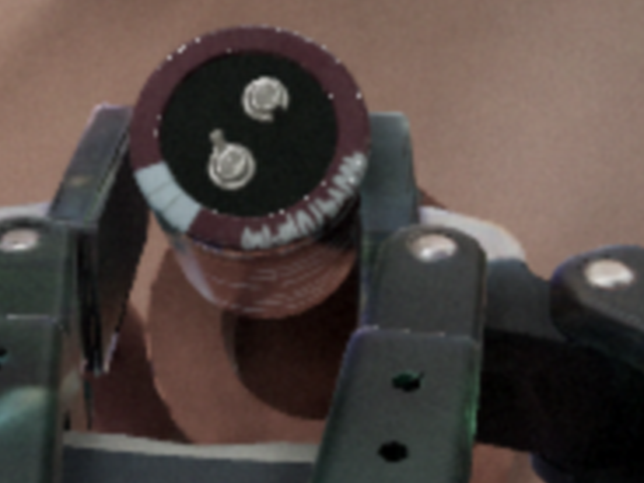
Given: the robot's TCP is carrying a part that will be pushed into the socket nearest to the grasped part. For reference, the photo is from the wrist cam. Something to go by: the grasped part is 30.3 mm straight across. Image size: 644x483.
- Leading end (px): (267, 228)
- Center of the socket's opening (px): (320, 323)
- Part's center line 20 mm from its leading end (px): (260, 191)
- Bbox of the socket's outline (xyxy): [222, 228, 419, 419]
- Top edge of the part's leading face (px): (267, 140)
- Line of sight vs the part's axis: 16°
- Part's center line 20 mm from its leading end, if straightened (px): (261, 199)
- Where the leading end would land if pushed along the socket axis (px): (268, 234)
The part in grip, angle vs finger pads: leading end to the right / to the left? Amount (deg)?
0°
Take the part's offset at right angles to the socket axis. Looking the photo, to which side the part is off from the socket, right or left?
Left
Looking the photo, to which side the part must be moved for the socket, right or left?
Right
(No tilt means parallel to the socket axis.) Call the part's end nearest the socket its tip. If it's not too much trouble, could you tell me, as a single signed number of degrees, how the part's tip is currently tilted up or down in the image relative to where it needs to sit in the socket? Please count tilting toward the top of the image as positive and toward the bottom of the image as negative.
-3°
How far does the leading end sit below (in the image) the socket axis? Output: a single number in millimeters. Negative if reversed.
-15
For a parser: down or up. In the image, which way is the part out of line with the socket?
up
